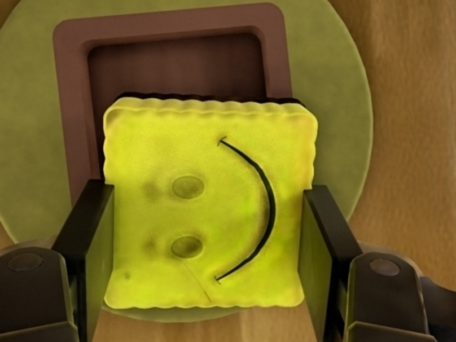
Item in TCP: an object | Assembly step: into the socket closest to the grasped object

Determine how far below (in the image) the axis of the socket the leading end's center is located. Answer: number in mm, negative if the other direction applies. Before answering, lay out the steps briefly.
Leading end at (208,186), socket at (181,126)
Gap along the axis ≈ 7.2 mm
Pushed straight in, it lands at (208,183)
Its miss has a component of 57.3 px down in the image
Scale that way ≈ 3.41 px/mm
Offset = 57.3 / 3.41 = 16.8 mm
So: 16.8
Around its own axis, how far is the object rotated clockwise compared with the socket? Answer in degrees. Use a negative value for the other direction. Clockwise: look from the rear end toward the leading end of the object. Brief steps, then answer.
Across its leading end, its midline runs from (114,184) to (299,187)
Matched to the socket, that would run from (115,197) to (299,175)
So it's rolled about 8° clockwise
So: 8
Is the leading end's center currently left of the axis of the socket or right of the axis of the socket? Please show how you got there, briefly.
Leading end at (208,186), socket at (181,126)
Gap along the axis ≈ 7.2 mm
Pushed straight in, it lands at (208,183)
Its miss has a component of 27.1 px right
Scale that way ≈ 3.44 px/mm
Offset = 27.1 / 3.44 = 7.9 mm
So: Right
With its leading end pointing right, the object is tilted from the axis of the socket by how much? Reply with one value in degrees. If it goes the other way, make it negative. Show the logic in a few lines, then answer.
Leading end at (208,186)
20 mm back along its center line: (210,211)
If it were straight, that would be at (209,196)
The difference has a component of 1.0 px right
At about 4.14 px/mm, that's 1.0 / 4.14 = 0.2 mm
Its rear end leans asin(0.2 / 20) = 1° that way, so its leading end points left
So: -1
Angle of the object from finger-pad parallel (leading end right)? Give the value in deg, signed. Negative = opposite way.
0
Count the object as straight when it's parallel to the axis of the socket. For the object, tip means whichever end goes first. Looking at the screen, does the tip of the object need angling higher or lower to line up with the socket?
Lower
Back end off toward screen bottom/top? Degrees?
Toward screen bottom, 11°
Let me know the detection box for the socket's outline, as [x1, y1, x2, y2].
[75, 24, 283, 231]
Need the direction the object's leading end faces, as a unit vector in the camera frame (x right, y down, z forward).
[-0.11, -0.19, 0.97]
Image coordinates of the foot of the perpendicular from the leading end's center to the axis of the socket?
(180,126)
